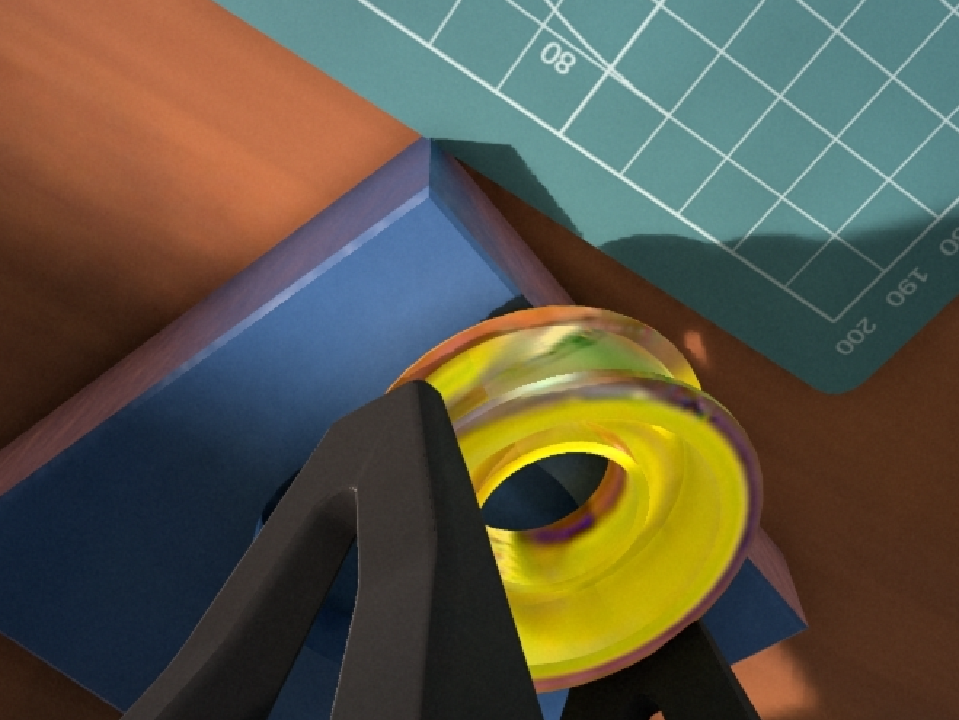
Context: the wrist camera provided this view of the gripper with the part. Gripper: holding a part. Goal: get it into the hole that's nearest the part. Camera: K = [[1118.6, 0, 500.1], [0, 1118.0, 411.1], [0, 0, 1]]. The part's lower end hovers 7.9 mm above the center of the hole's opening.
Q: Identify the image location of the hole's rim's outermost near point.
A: (415, 431)
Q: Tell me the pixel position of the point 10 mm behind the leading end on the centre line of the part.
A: (556, 516)
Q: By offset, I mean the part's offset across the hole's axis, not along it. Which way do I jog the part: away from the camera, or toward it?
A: away
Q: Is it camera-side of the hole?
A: Yes.
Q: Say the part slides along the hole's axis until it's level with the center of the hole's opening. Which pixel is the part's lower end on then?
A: (529, 431)
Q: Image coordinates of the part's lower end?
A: (533, 468)
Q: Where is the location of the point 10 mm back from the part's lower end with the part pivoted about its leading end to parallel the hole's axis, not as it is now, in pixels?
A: (537, 519)
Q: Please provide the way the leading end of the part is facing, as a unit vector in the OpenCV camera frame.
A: [-0.26, -0.56, 0.78]
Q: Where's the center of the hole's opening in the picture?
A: (424, 567)
